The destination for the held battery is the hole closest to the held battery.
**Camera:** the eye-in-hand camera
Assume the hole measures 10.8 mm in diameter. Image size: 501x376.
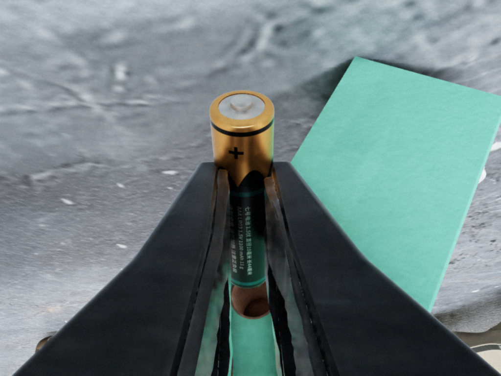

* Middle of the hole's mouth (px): (253, 294)
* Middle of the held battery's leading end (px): (247, 270)
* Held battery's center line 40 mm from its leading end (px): (242, 124)
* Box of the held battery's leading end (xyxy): [225, 252, 270, 290]
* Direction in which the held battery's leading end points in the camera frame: [0.02, 0.72, 0.69]
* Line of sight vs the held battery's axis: 35°
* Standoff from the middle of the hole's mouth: 11.1 mm
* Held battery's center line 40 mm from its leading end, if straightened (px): (211, 173)
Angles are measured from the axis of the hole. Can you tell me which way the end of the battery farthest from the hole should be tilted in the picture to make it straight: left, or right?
Left
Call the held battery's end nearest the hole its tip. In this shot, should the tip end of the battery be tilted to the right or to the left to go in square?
It should be tilted to the right.
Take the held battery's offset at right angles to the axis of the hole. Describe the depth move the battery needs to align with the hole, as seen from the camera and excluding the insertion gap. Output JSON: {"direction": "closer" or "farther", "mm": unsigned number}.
{"direction": "closer", "mm": 1.8}
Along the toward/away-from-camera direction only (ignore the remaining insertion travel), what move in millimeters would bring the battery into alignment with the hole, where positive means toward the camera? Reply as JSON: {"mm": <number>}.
{"mm": 1.8}
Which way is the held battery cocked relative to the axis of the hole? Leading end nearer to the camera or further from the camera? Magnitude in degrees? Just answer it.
Nearer, 12°
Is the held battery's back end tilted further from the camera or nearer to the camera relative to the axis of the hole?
Further
